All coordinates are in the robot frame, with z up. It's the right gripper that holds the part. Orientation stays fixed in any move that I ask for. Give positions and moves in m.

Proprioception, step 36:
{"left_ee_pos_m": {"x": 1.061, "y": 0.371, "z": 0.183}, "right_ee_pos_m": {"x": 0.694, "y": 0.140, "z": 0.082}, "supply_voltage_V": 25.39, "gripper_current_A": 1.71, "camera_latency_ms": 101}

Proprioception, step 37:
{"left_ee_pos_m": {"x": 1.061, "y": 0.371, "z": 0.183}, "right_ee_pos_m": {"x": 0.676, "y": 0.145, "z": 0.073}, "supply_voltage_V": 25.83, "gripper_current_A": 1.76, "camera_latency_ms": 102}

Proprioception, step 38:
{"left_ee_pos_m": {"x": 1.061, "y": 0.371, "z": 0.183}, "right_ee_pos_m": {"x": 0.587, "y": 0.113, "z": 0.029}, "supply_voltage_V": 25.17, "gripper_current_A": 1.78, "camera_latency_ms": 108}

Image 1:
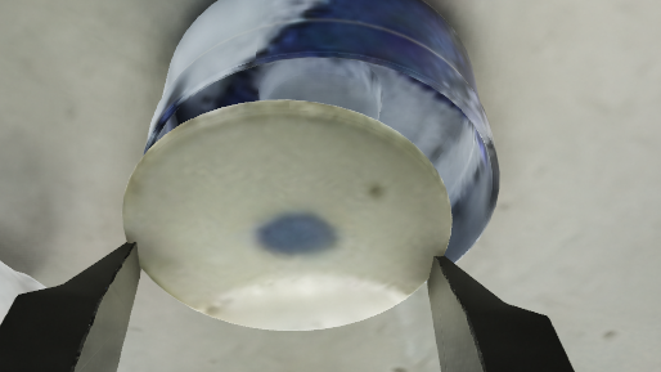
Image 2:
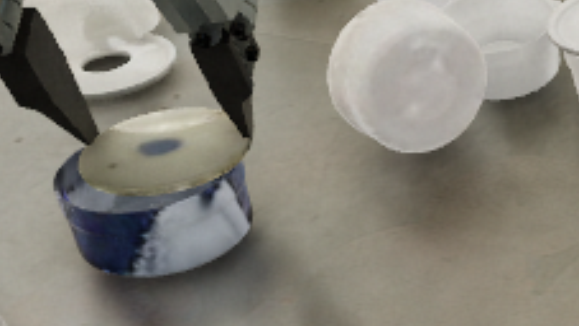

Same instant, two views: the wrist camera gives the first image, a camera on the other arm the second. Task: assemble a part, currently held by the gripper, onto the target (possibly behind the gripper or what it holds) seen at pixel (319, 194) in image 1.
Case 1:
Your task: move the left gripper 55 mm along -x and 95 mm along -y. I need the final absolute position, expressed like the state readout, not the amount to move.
{"x": 1.006, "y": 0.276, "z": 0.183}

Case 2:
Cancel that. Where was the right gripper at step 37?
{"x": 0.676, "y": 0.145, "z": 0.073}

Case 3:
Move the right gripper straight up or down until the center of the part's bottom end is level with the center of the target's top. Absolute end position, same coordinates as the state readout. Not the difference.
{"x": 0.587, "y": 0.113, "z": 0.028}

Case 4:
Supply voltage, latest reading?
25.17 V
